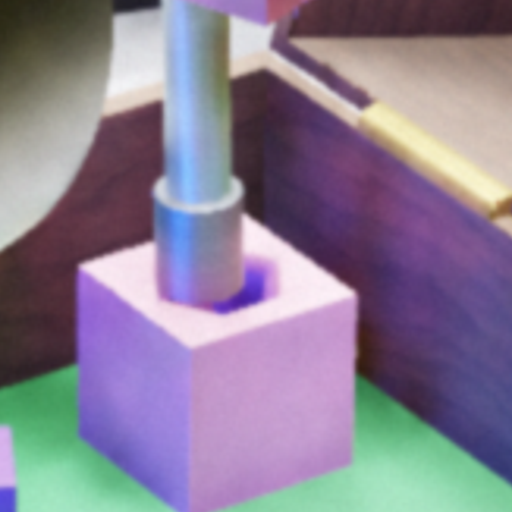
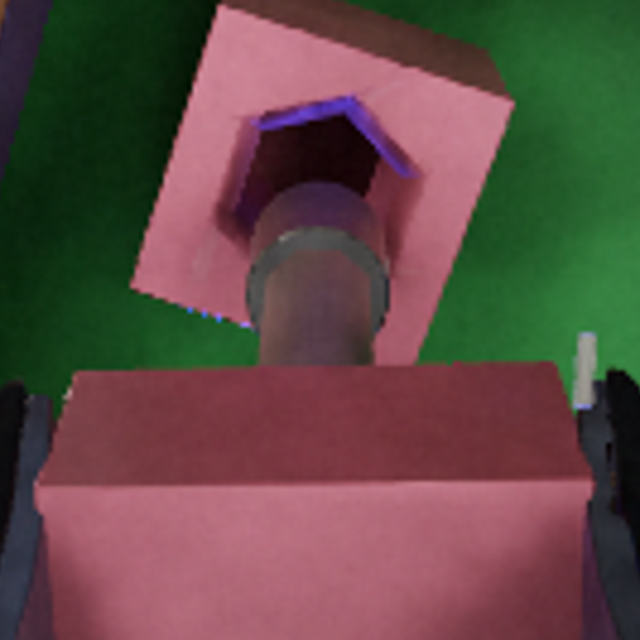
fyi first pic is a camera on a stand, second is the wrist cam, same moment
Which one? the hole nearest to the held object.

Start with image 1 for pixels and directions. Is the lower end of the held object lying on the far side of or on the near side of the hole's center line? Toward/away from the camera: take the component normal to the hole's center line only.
Near side
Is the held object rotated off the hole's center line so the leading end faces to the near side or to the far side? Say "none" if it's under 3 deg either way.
none
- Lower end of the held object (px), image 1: (199, 283)
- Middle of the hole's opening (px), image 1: (216, 278)
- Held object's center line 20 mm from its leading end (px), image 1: (197, 146)
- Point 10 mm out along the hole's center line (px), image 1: (217, 210)
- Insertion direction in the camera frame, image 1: [-0.02, 0.86, 0.51]
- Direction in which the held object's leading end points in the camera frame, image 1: [0.00, 0.85, 0.52]
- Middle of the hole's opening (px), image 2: (317, 198)
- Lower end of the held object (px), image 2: (318, 245)
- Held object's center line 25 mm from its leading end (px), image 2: (316, 345)
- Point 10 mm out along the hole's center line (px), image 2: (317, 229)
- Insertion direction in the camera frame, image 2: [0.07, -0.36, 0.93]
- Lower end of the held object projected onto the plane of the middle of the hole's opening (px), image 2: (318, 242)
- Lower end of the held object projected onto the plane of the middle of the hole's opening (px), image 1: (199, 290)
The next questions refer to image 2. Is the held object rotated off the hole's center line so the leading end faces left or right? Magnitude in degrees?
0 deg
